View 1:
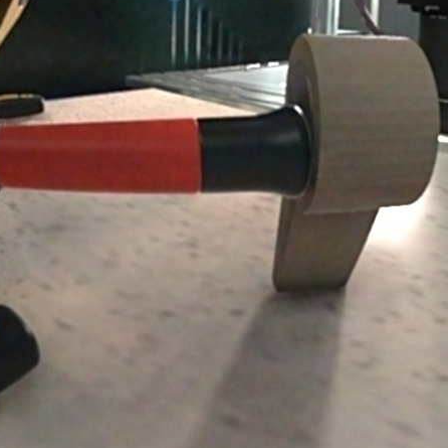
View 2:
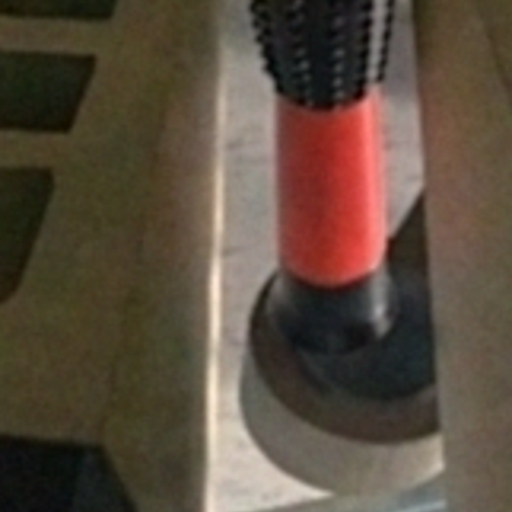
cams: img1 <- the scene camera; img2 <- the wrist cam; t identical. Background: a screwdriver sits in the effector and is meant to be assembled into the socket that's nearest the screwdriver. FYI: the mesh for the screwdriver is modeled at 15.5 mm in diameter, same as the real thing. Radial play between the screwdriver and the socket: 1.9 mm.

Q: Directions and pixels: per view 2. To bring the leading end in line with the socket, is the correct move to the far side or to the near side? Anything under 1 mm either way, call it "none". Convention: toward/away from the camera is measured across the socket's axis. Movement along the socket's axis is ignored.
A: near side

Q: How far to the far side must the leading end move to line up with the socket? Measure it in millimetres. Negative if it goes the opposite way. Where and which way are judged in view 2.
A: -1.8

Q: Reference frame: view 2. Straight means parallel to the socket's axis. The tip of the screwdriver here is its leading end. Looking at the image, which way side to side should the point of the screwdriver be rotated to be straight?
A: Left

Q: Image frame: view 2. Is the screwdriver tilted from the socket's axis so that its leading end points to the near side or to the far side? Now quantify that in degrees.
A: far side, 2°

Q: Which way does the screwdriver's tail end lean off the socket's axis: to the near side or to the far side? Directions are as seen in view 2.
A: near side

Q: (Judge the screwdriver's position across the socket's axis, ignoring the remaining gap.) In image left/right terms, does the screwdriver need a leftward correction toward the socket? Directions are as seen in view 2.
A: No

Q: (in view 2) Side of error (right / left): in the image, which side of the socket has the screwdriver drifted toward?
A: Left

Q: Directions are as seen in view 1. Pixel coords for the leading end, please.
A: (300, 151)

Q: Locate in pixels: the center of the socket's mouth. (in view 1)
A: (299, 123)

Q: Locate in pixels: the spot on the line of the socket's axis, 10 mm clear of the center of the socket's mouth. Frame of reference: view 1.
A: (242, 124)

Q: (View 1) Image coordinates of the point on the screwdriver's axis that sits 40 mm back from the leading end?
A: (53, 157)

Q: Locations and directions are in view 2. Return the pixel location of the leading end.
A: (332, 309)

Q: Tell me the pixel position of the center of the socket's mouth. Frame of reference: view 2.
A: (378, 334)

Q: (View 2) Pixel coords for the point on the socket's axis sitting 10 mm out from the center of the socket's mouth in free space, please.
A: (389, 297)

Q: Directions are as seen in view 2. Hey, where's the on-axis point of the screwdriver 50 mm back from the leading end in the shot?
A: (325, 63)

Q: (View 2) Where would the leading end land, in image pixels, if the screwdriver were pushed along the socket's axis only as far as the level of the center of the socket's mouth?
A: (332, 312)

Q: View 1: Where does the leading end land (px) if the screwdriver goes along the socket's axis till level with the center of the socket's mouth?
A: (304, 151)
